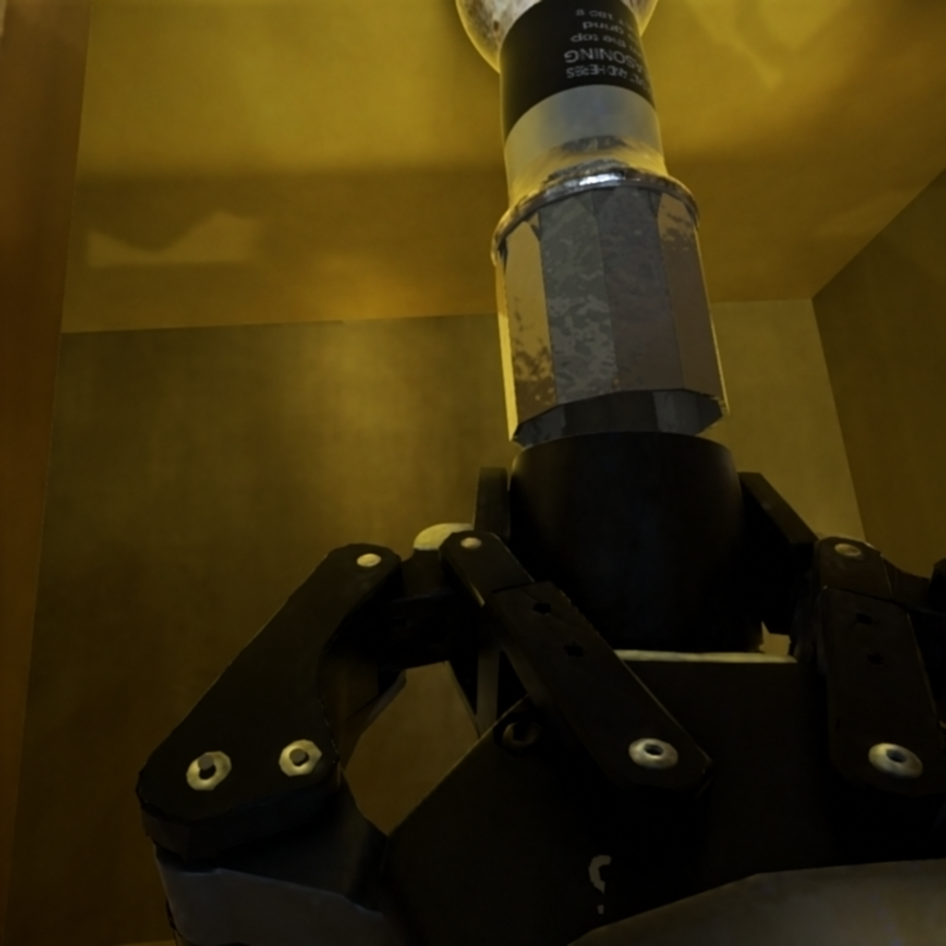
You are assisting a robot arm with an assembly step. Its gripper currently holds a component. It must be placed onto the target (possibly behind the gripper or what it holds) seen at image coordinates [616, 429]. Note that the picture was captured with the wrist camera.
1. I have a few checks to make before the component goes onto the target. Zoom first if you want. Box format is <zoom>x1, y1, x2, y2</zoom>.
<zoom>470, 290, 850, 670</zoom>
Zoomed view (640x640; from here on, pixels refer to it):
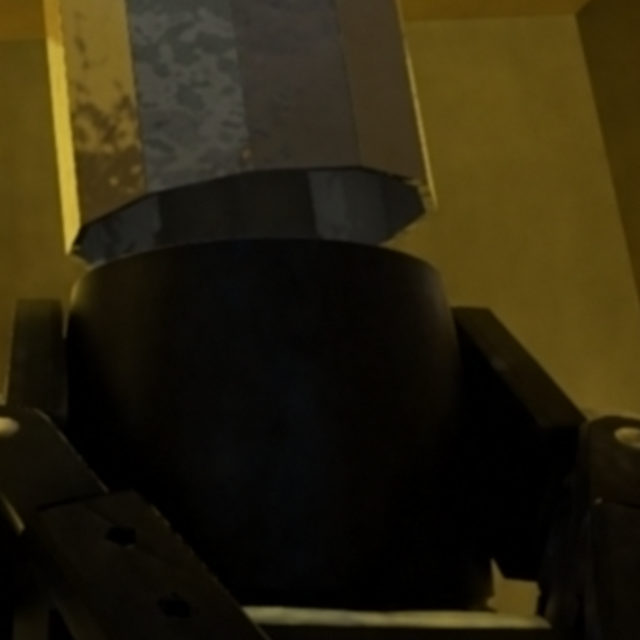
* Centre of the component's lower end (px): [251, 287]
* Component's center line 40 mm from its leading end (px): [260, 575]
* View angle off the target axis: 73°
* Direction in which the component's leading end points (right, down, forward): [0.02, -0.97, 0.23]
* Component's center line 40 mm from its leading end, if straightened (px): [289, 575]
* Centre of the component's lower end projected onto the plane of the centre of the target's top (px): [246, 248]
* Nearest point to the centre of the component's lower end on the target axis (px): [252, 275]

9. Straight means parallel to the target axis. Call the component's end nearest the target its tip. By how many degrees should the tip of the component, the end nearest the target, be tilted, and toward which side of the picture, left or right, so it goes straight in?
6° to the left

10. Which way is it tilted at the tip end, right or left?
right

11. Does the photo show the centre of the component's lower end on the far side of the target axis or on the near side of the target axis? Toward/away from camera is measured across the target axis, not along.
Far side

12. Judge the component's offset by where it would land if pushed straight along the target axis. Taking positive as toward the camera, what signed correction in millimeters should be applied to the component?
+6.2 mm
